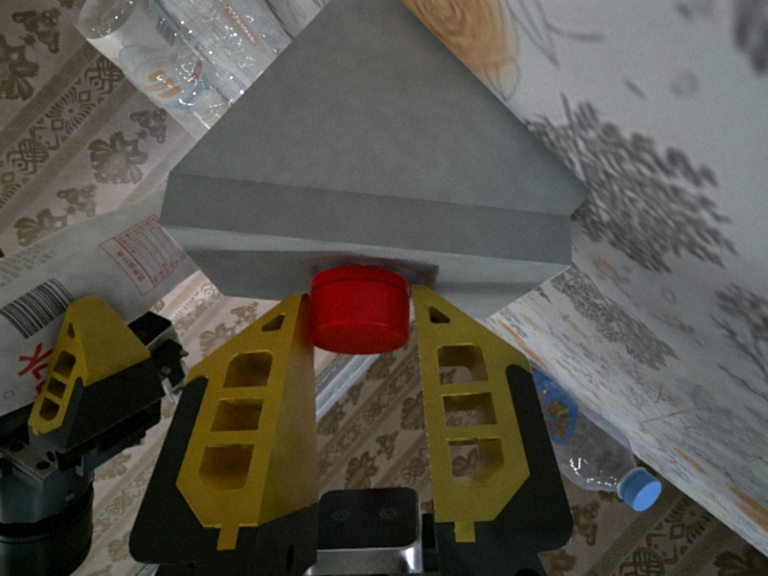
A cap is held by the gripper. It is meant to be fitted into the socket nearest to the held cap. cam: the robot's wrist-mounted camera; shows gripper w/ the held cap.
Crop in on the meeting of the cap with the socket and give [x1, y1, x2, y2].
[240, 210, 460, 430]
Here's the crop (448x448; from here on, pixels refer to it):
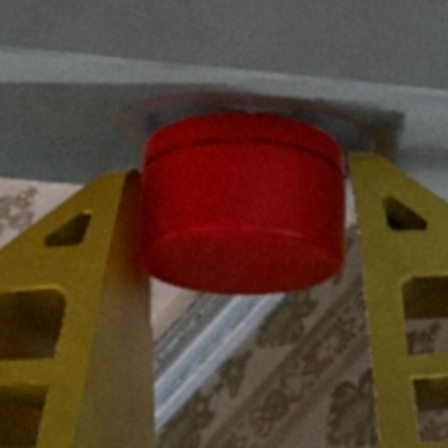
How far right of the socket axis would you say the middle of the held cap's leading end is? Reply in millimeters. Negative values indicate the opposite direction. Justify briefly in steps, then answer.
Leading end at (243, 158), socket at (255, 140)
Gap along the axis ≈ 2.8 mm
Pushed straight in, it lands at (244, 140)
Its miss has a component of 10.4 px left
Scale that way ≈ 6.8 px/mm
Offset = 10.4 / 6.8 = 1.5 mm
Answer: -1.5
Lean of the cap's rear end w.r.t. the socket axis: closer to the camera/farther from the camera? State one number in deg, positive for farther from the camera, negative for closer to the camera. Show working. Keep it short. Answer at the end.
If it were straight, the cap would be seen about 75° from end-on
It's seen about 65° from end-on
Its rear end leans 75 - 65 = 10° closer to the camera, so its leading end points farther from the camera
Answer: -10
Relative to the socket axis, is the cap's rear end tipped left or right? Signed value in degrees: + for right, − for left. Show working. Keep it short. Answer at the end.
Leading end at (243, 158)
10 mm back along its center line: (241, 222)
If it were straight, that would be at (237, 225)
The difference has a component of 3.5 px right
At about 7.0 px/mm, that's 3.5 / 7.0 = 0.5 mm
Its rear end leans asin(0.5 / 10) = 3° that way, so its leading end points left
Answer: 3
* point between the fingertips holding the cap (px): (241, 168)
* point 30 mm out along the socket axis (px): (238, 347)
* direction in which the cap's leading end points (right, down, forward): [0.00, -0.91, 0.42]
